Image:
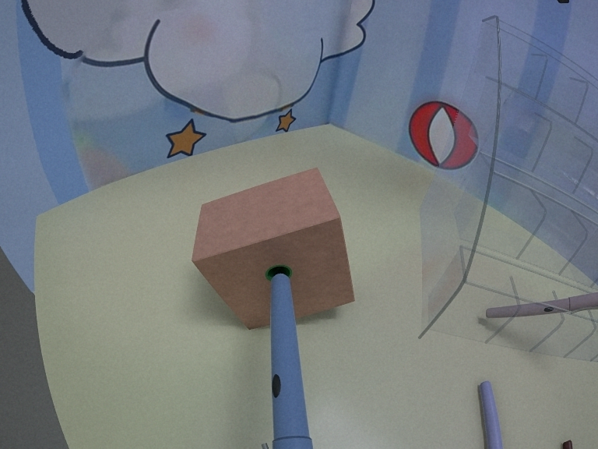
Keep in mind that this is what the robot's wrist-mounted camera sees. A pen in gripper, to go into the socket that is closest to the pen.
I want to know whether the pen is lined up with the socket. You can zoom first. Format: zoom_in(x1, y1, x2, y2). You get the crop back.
zoom_in(190, 210, 330, 350)
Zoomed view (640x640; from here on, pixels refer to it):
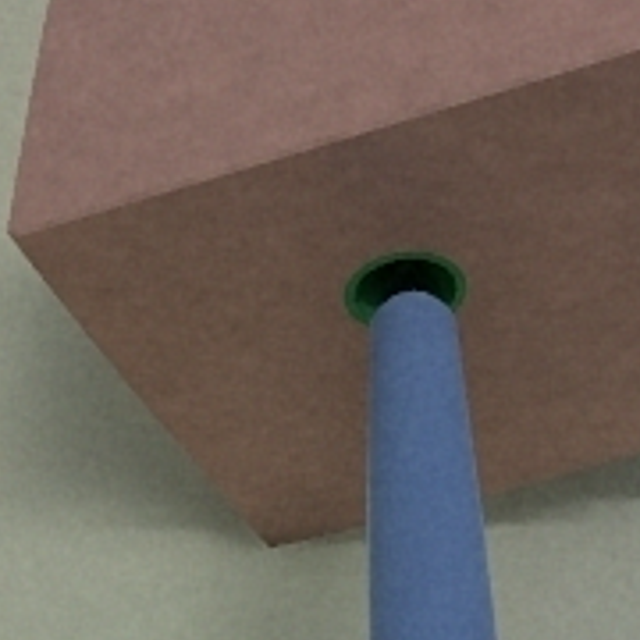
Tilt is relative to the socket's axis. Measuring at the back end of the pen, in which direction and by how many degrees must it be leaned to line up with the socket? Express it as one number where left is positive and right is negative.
-4°
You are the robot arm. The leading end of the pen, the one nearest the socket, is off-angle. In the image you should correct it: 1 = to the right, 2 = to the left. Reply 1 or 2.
2
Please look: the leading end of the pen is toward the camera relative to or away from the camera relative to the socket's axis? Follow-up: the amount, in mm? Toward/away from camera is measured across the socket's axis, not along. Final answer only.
8.1 mm toward
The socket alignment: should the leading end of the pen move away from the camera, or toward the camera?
away
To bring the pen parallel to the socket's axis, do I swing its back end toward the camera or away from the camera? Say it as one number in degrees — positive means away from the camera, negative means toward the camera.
9
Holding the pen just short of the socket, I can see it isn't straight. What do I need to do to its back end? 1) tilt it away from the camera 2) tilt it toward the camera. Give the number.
1
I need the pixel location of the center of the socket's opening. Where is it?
(405, 293)
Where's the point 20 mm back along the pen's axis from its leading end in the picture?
(419, 440)
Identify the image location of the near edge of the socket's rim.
(400, 259)
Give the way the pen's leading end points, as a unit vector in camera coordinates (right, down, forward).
[-0.09, -0.51, 0.86]
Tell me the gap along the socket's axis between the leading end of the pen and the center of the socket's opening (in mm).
10.3
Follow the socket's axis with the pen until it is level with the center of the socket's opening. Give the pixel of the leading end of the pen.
(402, 251)
